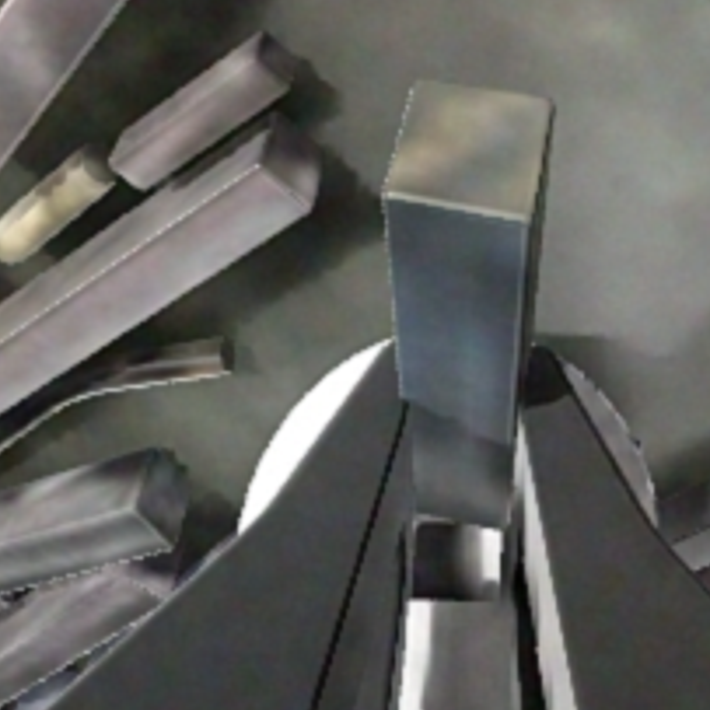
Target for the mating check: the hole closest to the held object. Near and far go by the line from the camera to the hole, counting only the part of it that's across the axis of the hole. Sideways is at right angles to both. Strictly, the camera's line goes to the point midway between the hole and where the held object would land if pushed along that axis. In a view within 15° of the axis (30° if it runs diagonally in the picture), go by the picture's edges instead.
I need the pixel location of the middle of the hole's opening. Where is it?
[445, 535]
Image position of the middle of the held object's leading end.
[467, 471]
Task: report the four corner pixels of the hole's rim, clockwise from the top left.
[395, 475], [501, 475], [500, 601], [386, 600]
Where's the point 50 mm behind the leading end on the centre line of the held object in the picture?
[470, 216]
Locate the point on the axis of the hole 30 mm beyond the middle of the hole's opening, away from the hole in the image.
[402, 424]
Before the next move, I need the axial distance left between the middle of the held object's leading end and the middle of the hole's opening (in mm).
4.4 mm
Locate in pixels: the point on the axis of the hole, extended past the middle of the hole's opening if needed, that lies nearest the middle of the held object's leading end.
[440, 522]
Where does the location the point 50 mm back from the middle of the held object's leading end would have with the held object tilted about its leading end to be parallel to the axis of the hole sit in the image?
[393, 224]
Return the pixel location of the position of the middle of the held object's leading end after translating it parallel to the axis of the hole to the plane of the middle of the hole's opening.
[471, 485]
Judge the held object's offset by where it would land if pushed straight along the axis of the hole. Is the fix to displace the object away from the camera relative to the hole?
No
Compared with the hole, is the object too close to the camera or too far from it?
Too far
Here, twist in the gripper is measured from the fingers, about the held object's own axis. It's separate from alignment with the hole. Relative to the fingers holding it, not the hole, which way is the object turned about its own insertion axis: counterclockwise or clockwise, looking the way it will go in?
Clockwise
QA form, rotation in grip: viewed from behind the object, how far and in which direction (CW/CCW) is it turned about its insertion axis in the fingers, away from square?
9° CW
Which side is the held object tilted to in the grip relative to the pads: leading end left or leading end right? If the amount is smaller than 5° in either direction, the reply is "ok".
ok
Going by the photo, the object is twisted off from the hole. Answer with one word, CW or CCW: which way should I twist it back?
CCW
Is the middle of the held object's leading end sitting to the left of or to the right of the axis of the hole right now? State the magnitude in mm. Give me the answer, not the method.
Right, 4.1 mm
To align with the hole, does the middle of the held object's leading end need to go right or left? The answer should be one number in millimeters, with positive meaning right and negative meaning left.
-4.1
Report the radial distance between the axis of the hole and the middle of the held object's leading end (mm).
5.3 mm
